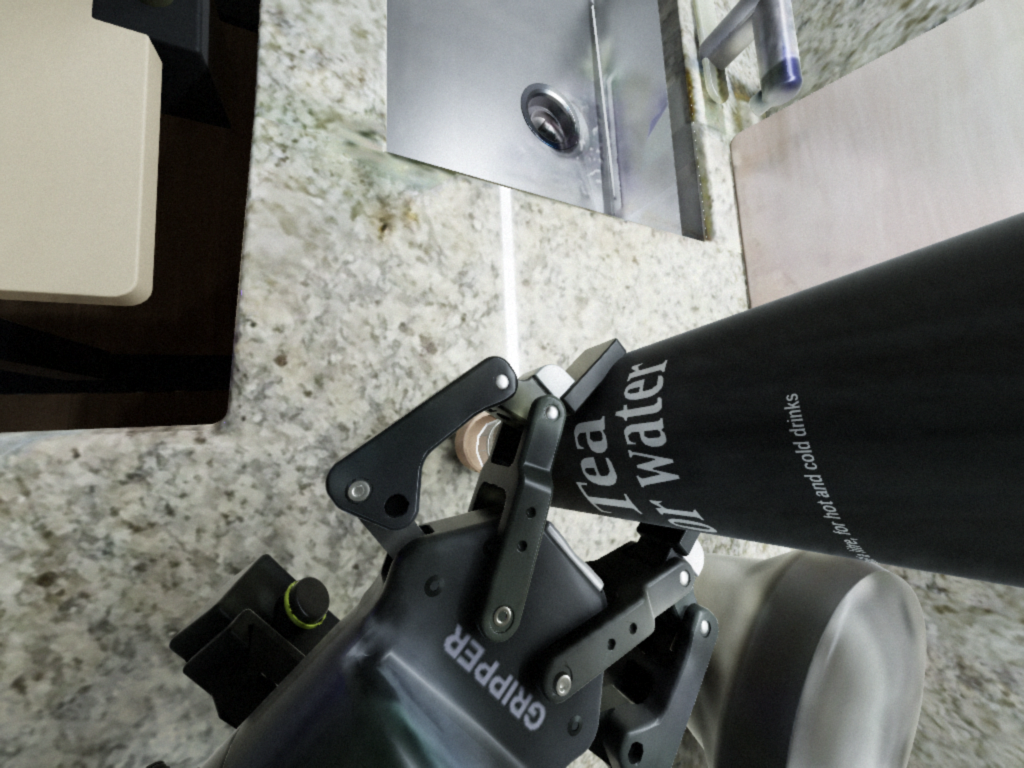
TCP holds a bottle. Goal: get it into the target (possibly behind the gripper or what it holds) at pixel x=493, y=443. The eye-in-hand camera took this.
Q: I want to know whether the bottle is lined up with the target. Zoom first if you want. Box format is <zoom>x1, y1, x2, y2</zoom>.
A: <zoom>410, 350, 630, 570</zoom>
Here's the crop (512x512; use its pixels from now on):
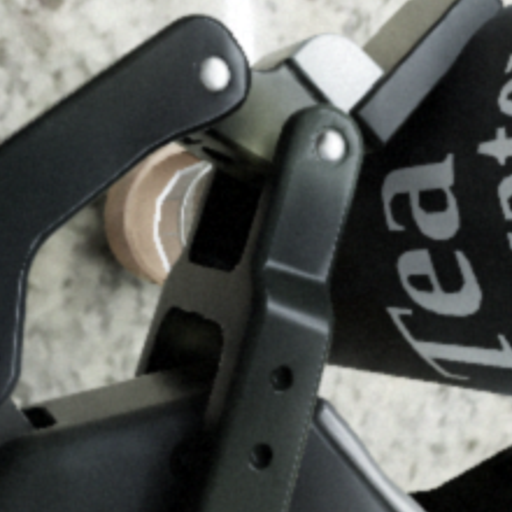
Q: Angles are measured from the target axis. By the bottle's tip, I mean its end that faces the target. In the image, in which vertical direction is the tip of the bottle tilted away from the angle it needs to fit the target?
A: Down
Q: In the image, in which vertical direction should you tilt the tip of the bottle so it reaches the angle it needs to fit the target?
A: Up
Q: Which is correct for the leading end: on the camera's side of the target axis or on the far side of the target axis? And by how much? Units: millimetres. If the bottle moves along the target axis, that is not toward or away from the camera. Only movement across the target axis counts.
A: Far side, 2.9 mm
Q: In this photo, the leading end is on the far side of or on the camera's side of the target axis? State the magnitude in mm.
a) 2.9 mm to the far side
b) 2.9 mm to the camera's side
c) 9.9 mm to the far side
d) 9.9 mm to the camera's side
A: a
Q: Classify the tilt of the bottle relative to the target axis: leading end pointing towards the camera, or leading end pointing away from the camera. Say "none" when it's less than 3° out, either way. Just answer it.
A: Towards
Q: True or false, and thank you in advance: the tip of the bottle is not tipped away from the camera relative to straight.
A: True
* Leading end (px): (214, 226)
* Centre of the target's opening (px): (195, 216)
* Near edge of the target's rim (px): (130, 209)
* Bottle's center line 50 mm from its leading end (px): (309, 218)
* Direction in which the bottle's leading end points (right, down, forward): [-0.50, 0.20, 0.84]
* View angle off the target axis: 22°
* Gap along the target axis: 9.1 mm
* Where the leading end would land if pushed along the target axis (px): (202, 225)
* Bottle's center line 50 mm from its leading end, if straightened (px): (294, 236)
